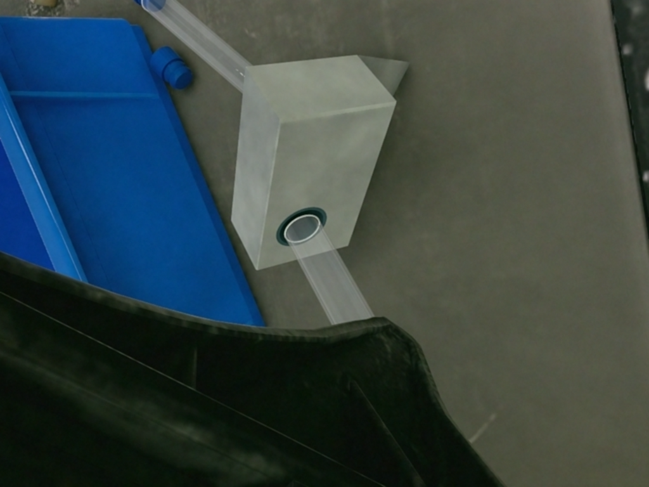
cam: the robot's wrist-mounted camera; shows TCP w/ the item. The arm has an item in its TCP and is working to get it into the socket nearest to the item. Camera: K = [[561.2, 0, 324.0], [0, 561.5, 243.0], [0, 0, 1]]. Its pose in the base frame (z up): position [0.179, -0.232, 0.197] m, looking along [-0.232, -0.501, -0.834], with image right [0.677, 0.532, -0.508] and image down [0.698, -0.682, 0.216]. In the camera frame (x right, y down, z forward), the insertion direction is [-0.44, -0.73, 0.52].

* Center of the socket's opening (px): (301, 227)
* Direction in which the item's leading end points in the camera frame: [-0.41, -0.72, 0.56]
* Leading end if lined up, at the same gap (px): (302, 229)
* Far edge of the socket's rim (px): (308, 238)

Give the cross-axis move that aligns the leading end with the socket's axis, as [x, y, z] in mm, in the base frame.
[0.2, -0.2, -0.4]
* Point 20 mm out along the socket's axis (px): (330, 275)
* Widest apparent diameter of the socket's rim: 48 px
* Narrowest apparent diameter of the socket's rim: 27 px
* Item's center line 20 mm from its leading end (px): (328, 276)

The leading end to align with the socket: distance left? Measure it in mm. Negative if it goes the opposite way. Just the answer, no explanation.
-0.1

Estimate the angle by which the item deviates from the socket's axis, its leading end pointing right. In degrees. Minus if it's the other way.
1
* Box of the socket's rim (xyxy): [279, 209, 323, 243]

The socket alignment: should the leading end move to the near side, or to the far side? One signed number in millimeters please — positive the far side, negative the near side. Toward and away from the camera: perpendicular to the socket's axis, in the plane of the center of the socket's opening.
0.4
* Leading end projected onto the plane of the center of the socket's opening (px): (301, 226)

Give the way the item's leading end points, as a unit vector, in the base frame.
[-0.91, -0.01, -0.41]

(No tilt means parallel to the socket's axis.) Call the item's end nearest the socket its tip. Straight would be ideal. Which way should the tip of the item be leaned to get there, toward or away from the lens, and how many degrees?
Toward the lens, 3°
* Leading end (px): (302, 228)
